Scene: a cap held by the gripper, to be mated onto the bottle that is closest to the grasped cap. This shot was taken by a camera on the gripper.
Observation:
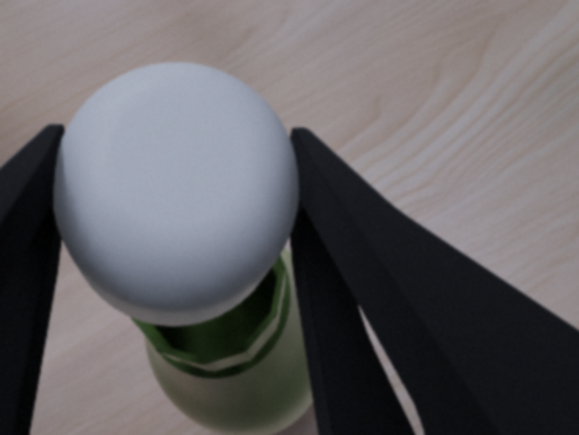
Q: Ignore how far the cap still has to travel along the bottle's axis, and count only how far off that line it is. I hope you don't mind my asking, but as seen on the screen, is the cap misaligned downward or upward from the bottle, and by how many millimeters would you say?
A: Upward, 7 mm
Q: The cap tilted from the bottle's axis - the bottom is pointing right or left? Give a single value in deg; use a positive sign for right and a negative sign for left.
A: -10
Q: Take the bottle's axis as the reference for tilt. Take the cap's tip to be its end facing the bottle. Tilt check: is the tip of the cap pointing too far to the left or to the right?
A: left
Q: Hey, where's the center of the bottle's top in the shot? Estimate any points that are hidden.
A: (202, 271)
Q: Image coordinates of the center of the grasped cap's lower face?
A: (175, 207)
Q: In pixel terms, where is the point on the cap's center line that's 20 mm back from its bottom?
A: (178, 176)
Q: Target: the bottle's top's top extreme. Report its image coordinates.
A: (202, 190)
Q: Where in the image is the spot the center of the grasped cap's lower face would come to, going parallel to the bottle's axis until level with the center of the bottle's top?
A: (191, 238)
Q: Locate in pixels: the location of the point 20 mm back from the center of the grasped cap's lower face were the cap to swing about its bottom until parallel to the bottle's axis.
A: (158, 175)
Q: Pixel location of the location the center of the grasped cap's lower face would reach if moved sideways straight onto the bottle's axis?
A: (187, 245)
